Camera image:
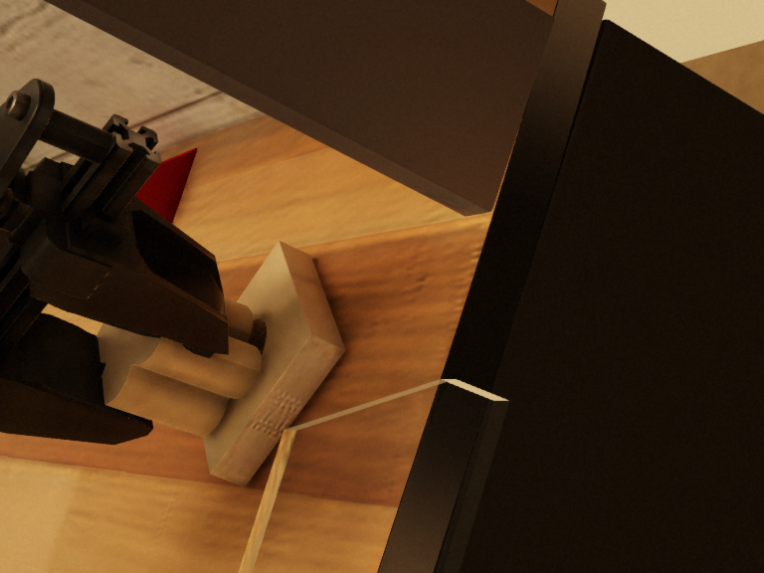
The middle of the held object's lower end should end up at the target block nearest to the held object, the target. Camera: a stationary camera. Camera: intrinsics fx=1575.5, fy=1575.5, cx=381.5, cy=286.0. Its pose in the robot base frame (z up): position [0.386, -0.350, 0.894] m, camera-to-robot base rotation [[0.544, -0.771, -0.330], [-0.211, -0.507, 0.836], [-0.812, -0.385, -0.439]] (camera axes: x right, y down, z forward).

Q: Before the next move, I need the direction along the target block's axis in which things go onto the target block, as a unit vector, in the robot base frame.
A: [0.00, 0.00, -1.00]

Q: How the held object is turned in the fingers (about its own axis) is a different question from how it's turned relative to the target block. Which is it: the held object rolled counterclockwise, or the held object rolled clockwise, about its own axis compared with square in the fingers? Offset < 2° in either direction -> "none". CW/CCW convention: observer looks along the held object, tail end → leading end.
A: none

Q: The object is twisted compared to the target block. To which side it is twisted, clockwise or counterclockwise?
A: Clockwise

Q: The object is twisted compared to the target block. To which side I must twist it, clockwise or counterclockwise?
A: Counterclockwise

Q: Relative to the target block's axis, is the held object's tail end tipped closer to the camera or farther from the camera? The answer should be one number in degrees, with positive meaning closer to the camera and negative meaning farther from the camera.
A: 7

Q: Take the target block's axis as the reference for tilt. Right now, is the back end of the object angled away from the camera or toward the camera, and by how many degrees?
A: Toward the camera, 7 degrees

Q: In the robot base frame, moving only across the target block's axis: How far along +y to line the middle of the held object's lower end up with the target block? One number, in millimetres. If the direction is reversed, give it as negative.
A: 1

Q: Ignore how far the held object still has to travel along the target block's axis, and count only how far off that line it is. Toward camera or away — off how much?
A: 2 mm away from the camera.

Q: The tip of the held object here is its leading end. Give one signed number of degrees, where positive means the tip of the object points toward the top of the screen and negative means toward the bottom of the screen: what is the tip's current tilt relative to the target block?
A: 3
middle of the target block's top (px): (245, 353)
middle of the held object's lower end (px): (224, 371)
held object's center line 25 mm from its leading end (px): (132, 338)
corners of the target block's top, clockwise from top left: (279, 235), (311, 333), (209, 479), (188, 371)
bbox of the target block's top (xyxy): [188, 235, 311, 479]
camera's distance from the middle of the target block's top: 36.8 cm
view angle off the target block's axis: 67°
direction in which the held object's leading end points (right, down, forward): [0.77, 0.32, 0.55]
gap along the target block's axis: 2 mm
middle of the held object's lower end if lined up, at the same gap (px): (237, 350)
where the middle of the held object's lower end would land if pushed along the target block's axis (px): (232, 374)
